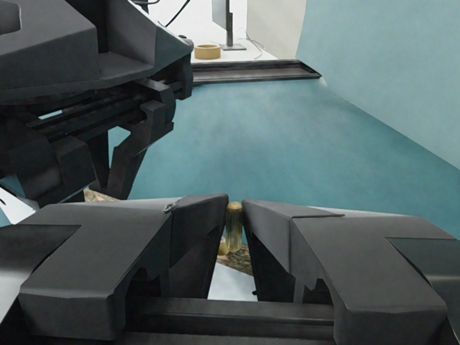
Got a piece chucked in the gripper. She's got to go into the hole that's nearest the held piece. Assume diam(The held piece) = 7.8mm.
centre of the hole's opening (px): (221, 249)
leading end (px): (233, 247)
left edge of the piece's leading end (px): (225, 247)
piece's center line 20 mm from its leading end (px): (234, 213)
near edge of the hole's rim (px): (220, 256)
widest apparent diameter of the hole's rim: 17 px
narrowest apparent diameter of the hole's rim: 13 px
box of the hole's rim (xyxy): [212, 242, 229, 256]
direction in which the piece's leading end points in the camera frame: [-0.02, 0.89, 0.46]
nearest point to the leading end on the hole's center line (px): (220, 247)
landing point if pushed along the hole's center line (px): (233, 249)

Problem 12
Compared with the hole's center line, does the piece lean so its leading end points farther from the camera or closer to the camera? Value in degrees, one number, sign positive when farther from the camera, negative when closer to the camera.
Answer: -7

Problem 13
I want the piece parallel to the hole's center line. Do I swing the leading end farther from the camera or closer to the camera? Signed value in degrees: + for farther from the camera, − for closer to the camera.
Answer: 7
